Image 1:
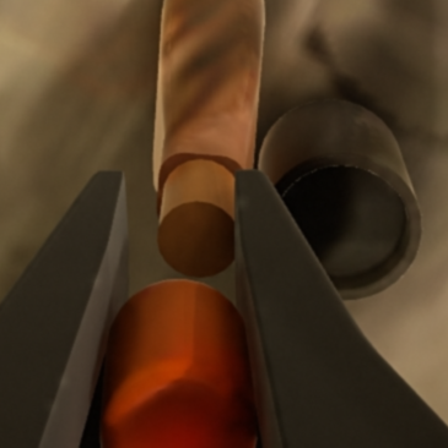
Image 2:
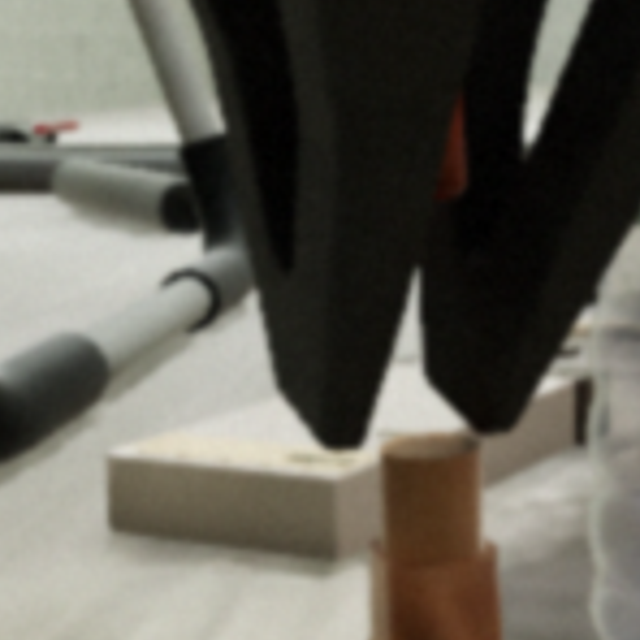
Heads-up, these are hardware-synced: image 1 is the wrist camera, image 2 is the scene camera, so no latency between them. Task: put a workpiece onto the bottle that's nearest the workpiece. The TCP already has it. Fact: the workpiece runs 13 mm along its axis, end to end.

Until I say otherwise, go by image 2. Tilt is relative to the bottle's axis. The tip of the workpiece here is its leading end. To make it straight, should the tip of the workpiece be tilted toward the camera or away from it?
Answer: The tip should be tilted 8° away from the camera.
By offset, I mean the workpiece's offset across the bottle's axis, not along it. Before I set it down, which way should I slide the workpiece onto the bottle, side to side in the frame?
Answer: Right
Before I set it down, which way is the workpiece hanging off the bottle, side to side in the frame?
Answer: Left
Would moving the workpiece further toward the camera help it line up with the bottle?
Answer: Yes
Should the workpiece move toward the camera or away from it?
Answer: toward
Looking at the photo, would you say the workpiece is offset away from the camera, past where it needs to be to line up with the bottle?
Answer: Yes
